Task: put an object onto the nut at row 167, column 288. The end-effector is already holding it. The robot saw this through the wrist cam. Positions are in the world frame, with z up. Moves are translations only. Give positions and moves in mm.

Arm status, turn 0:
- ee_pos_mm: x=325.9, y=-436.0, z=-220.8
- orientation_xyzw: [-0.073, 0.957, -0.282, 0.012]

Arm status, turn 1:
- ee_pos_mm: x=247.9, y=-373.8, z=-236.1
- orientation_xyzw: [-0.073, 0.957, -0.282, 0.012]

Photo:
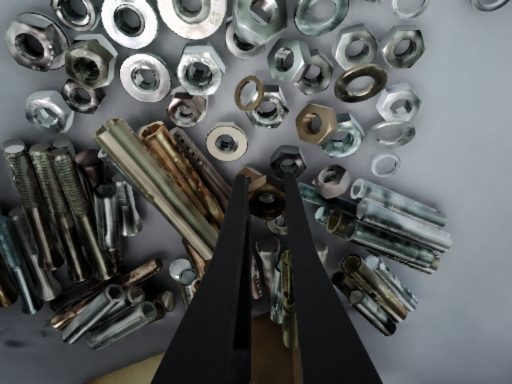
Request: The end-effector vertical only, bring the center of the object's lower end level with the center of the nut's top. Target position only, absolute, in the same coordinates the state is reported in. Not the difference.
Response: x=247.9, y=-373.8, z=-244.8

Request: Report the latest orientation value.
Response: [-0.073, 0.957, -0.282, 0.012]
